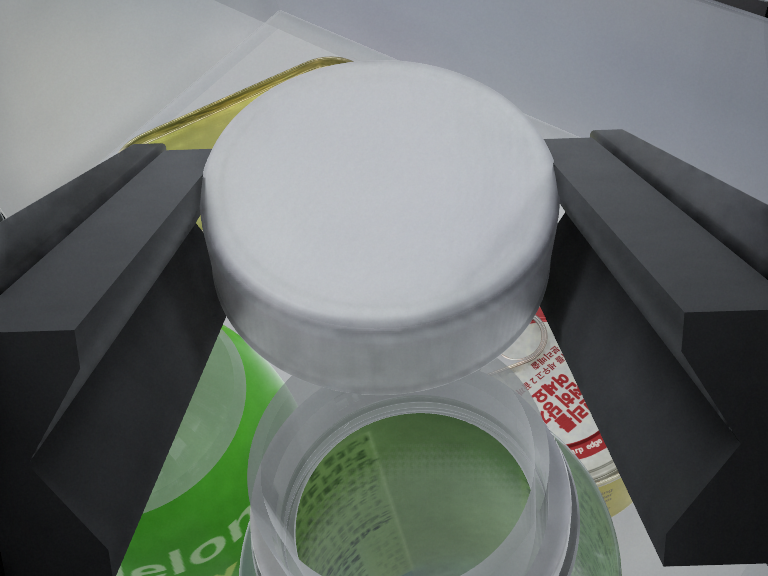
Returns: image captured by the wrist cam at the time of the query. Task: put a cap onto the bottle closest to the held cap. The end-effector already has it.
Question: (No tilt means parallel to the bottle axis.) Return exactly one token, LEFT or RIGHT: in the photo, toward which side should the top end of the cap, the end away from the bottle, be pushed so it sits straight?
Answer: LEFT
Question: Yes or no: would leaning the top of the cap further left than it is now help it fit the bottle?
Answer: yes
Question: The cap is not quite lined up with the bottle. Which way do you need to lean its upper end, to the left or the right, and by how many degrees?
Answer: To the left, 7°
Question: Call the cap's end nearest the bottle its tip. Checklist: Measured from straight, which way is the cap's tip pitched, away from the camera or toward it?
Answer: The tip is pitched 3° away from the camera.
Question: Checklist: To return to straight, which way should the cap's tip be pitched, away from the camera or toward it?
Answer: The tip should be pitched 3° toward the camera.
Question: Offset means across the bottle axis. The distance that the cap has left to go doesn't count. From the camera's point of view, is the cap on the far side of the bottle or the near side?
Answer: The far side
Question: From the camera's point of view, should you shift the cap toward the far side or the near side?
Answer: The near side
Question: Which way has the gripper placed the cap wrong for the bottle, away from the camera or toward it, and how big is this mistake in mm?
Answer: Away from the camera, 22 mm.
